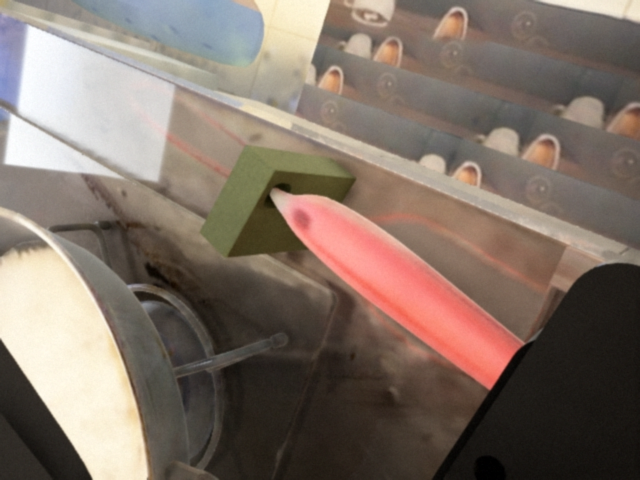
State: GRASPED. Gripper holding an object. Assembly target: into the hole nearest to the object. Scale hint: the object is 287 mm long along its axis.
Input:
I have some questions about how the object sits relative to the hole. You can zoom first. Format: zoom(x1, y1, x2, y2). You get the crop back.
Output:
zoom(240, 150, 350, 260)
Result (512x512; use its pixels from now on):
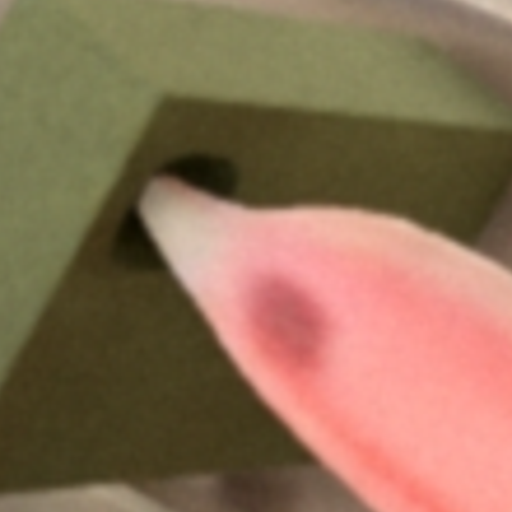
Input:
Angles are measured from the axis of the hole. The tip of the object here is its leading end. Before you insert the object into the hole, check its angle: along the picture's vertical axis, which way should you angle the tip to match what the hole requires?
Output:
Up
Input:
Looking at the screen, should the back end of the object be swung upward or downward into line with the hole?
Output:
downward
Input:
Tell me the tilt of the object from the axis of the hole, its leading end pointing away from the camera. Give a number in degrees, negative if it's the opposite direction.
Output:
8.6
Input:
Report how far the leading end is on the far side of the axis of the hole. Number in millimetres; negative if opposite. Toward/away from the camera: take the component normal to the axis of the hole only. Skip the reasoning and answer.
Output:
-6.6
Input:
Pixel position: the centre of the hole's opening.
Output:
[175, 213]
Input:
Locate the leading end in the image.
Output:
[157, 196]
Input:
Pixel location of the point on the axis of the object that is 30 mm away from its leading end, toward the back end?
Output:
[378, 364]
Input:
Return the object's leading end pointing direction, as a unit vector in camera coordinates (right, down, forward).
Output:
[-0.67, -0.52, 0.54]
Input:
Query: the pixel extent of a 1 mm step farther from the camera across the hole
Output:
5.4
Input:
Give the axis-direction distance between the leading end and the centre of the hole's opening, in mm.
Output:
1.2 mm
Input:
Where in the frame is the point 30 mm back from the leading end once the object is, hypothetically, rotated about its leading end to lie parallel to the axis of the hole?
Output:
[383, 396]
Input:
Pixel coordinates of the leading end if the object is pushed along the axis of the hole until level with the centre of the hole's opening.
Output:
[148, 189]
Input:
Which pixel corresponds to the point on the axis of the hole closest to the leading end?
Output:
[183, 221]
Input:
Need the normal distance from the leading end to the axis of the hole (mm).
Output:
6.6 mm
